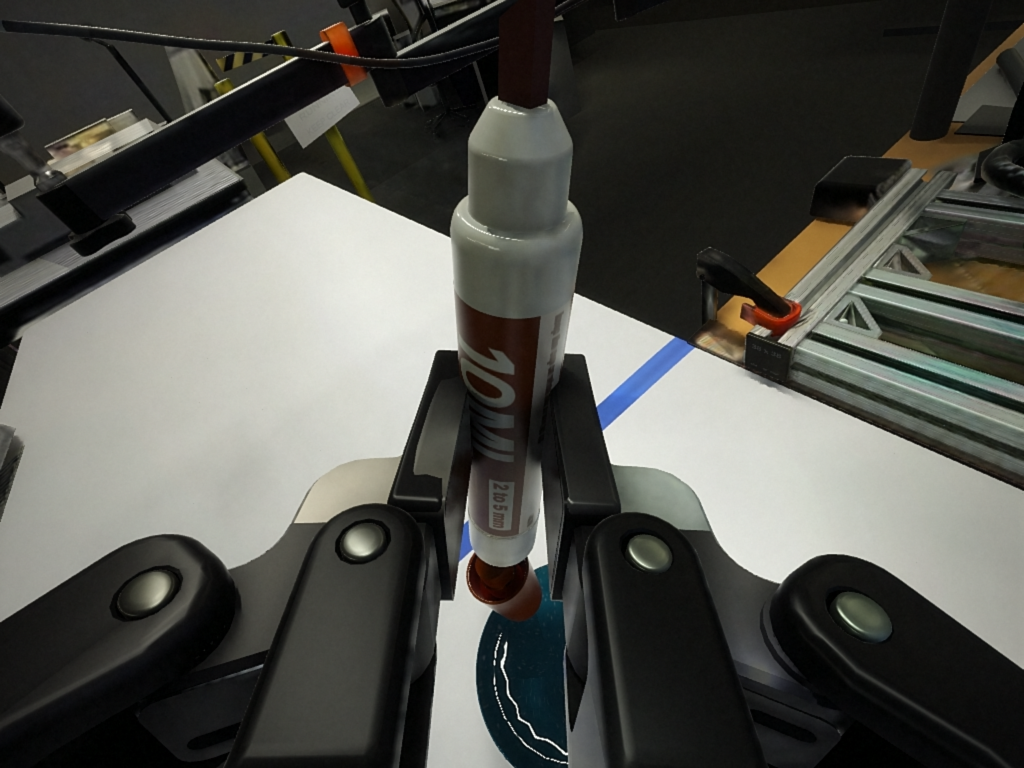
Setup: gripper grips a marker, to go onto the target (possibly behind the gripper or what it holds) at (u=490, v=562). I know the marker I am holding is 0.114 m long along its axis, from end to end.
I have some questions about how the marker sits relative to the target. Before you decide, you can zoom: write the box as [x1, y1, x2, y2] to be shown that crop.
[390, 490, 540, 640]
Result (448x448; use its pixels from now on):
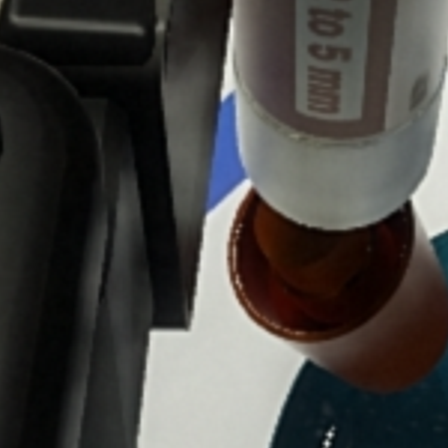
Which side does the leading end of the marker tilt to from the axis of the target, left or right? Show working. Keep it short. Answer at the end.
Leading end at [336, 133]
10 mm back along its center line: [338, 80]
If it were straight, that would be at [300, 82]
The difference has a component of 36.9 px right
At about 11.18 px/mm, that's 36.9 / 11.18 = 3.3 mm
Its rear end leans asin(3.3 / 10) = 19° that way, so its leading end points left
Answer: left
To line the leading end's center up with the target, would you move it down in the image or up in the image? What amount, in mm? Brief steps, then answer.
Leading end at [336, 133], target at [301, 216]
Gap along the axis ≈ 5.1 mm
Pushed straight on, it lands at [353, 156]
Its miss has a component of 53.0 px up in the image
Scale that way ≈ 10.55 px/mm
Offset = 53.0 / 10.55 = 5.0 mm
Answer: down, 5.0 mm
